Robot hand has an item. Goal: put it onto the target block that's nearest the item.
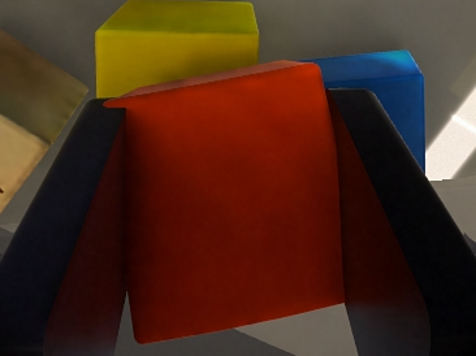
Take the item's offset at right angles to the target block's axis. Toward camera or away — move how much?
4.8 mm toward the camera.

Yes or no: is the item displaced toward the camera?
No

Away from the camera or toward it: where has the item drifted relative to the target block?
Away from it

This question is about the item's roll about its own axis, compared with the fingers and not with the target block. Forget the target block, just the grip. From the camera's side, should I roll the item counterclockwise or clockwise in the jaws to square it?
clockwise

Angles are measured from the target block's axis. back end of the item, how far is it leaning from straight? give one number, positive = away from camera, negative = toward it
-21.0°

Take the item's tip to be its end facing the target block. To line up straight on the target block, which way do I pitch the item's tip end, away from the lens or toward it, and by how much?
Toward the lens, 21.0°

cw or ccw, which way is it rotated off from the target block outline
ccw

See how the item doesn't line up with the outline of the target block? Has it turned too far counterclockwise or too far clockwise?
counterclockwise

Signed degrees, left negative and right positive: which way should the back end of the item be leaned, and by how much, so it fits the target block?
+2.8°

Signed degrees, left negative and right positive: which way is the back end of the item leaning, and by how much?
-2.8°

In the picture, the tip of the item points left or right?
right

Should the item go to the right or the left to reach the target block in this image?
The left
